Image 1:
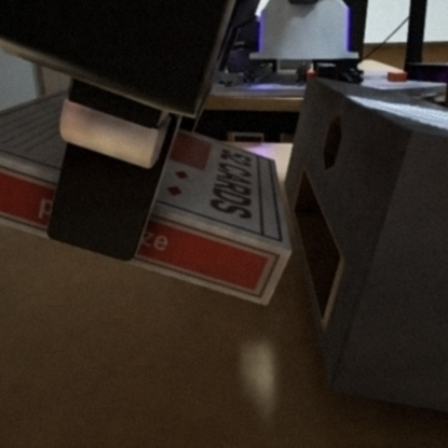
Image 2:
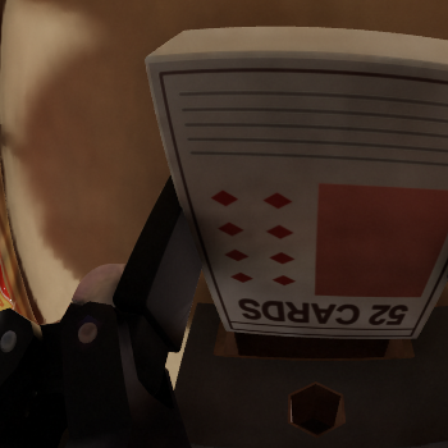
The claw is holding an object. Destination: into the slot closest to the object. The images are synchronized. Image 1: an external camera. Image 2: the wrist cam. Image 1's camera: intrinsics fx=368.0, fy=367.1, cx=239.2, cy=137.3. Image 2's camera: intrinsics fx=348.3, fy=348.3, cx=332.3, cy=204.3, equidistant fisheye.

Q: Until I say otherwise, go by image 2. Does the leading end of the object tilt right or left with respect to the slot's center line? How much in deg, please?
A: Right, 0.7°
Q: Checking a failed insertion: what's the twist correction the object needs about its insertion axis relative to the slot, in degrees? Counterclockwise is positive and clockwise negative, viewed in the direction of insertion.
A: 2.8°
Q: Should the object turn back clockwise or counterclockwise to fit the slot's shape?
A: counterclockwise
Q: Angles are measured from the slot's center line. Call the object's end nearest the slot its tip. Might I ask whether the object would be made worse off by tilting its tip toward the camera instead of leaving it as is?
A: No
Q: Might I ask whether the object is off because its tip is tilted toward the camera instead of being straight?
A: No
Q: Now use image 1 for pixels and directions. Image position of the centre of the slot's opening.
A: (311, 226)
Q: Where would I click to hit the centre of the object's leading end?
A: (272, 216)
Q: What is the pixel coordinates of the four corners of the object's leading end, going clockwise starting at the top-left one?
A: (275, 159), (293, 251), (267, 307), (260, 196)
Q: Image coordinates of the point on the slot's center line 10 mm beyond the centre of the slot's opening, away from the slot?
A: (281, 221)
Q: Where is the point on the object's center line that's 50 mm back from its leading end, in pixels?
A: (130, 169)
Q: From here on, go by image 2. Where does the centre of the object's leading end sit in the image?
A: (322, 315)
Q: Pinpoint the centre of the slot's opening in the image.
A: (314, 337)
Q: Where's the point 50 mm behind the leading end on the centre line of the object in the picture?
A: (329, 209)
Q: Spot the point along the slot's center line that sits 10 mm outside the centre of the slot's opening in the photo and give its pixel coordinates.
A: (315, 321)
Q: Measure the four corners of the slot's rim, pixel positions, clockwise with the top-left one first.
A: (230, 314), (396, 317), (405, 356), (222, 353)
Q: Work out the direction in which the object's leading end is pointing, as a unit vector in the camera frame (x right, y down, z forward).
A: [-0.05, 0.74, 0.67]
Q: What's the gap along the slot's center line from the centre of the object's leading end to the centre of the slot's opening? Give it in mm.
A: 13.1 mm
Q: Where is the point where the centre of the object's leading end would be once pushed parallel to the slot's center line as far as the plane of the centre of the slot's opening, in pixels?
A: (320, 337)
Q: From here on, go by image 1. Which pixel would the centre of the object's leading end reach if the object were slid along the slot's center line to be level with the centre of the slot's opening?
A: (310, 223)
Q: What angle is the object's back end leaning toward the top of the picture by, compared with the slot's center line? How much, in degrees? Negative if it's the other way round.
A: 7.6
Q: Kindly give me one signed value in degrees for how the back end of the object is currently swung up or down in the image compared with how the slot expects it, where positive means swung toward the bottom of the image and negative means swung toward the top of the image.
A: -7.6°
